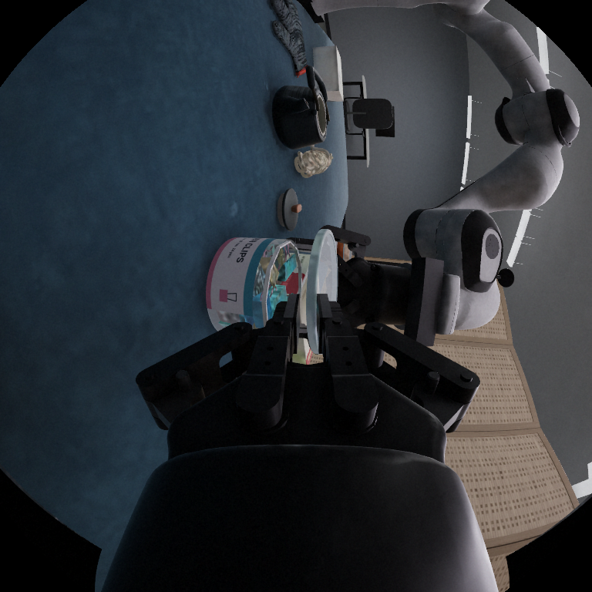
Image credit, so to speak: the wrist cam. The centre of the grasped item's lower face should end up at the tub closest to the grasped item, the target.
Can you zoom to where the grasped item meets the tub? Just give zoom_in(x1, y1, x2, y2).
zoom_in(160, 150, 410, 400)
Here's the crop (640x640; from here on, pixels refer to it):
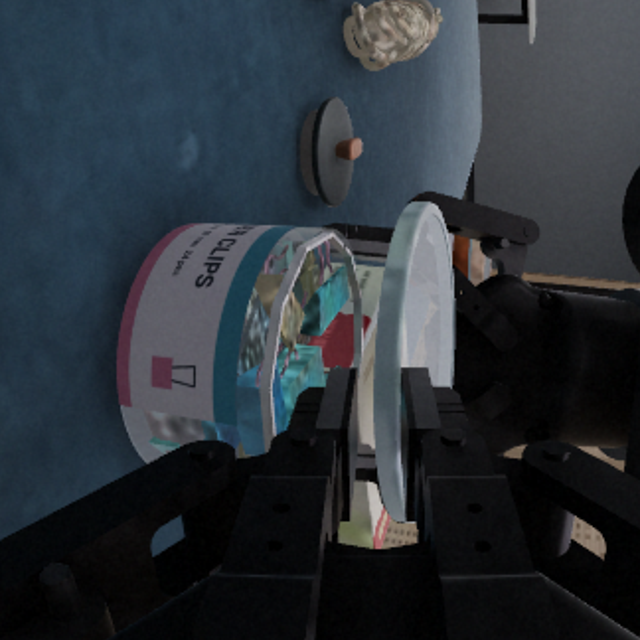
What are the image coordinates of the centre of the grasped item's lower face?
(414, 362)
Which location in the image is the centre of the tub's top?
(325, 368)
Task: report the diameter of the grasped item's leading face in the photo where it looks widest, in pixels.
319 px
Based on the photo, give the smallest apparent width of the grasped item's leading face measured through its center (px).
66 px
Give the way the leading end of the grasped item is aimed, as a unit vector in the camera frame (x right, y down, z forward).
[-0.95, -0.05, 0.30]
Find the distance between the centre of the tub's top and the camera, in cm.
22.6 cm
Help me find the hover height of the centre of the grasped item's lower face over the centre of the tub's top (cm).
3.35 cm
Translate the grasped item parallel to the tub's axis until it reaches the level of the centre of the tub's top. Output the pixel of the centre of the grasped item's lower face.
(316, 352)
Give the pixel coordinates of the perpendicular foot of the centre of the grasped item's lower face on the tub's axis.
(419, 378)
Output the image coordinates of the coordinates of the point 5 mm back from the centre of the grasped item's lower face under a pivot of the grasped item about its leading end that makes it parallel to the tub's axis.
(429, 363)
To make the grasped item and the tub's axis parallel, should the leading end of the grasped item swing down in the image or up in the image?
Up
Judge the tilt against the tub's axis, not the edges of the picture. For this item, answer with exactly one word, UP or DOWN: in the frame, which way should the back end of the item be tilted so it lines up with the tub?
DOWN
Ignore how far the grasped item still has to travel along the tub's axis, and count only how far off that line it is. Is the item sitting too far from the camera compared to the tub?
No
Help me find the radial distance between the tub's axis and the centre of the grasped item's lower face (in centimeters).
1.23 cm
